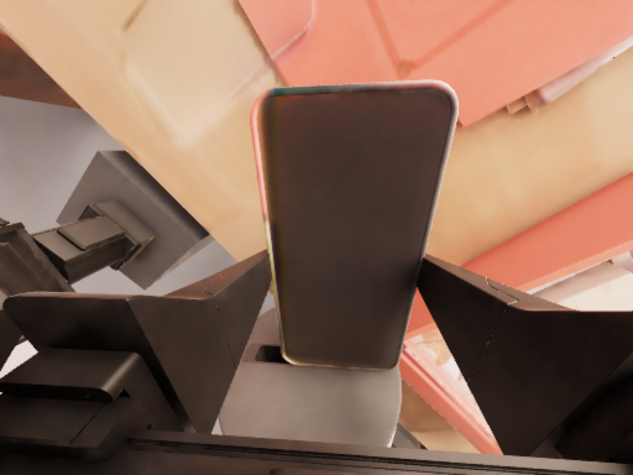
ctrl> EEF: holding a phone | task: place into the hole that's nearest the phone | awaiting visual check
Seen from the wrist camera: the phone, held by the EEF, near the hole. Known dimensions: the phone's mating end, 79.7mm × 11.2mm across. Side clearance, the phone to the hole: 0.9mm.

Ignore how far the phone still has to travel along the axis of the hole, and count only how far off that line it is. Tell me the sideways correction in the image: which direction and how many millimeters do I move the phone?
Left, 20.6 mm
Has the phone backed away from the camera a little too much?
No
